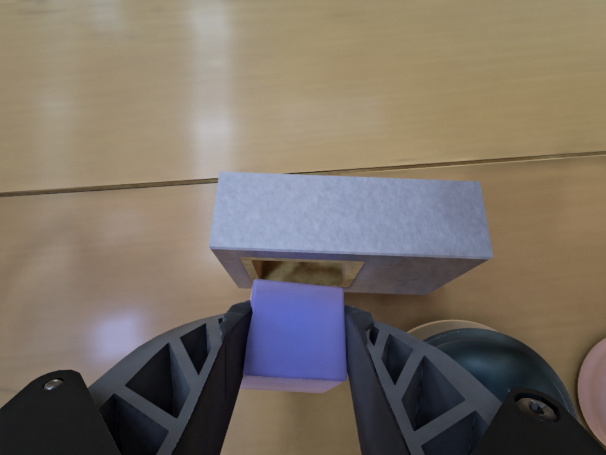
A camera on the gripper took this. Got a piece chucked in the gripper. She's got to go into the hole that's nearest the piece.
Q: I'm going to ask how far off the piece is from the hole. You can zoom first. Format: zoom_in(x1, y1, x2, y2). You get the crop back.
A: zoom_in(200, 210, 400, 410)
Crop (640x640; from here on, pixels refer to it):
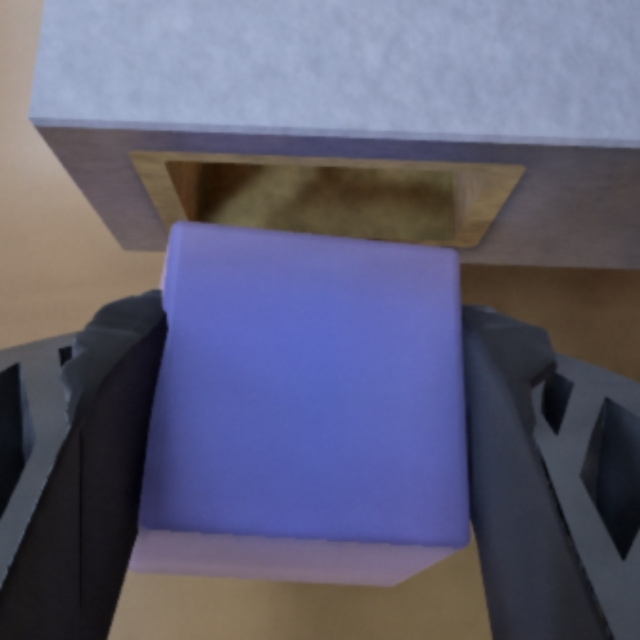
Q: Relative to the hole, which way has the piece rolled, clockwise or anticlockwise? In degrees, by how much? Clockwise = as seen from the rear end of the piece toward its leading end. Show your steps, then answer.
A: Across its leading end, its midline runs from [162, 268] to [425, 293]
Matched to the hole, that would run from [162, 277] to [429, 285]
So it's rolled about 10° clockwise
So: 10 degrees clockwise
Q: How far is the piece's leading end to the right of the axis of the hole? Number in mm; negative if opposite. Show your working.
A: Leading end at [296, 281], hole at [324, 205]
Gap along the axis ≈ 7.3 mm
Pushed straight in, it lands at [298, 216]
Its miss has a component of 25.4 px to the left
Scale that way ≈ 8.98 px/mm
Offset = 25.4 / 8.98 = 2.8 mm
So: -2.8
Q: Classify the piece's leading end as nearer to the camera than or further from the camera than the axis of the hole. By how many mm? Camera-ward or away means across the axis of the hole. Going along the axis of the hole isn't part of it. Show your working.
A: Leading end at [296, 281], hole at [324, 205]
Gap along the axis ≈ 7.3 mm
Pushed straight in, it lands at [298, 216]
Its miss has a component of 12.1 px further from the camera
Scale that way ≈ 2.21 px/mm
Offset = 12.1 / 2.21 = 5.5 mm
So: 5.5 mm further
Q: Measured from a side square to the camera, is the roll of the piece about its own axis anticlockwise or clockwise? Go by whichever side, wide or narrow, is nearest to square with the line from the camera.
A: clockwise
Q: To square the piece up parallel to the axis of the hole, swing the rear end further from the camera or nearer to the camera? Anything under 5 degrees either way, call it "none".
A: further
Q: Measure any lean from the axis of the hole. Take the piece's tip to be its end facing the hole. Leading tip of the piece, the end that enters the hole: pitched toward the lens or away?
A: Away
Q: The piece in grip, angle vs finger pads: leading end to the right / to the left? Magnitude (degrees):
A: 0 degrees
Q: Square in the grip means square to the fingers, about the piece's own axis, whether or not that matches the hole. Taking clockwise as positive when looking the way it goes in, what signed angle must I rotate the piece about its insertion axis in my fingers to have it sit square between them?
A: -10°
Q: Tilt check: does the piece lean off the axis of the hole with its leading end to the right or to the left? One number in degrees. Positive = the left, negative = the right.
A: 0
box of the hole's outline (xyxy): [162, 160, 490, 241]
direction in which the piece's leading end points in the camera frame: [0.02, -0.84, 0.54]
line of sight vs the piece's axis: 69 degrees
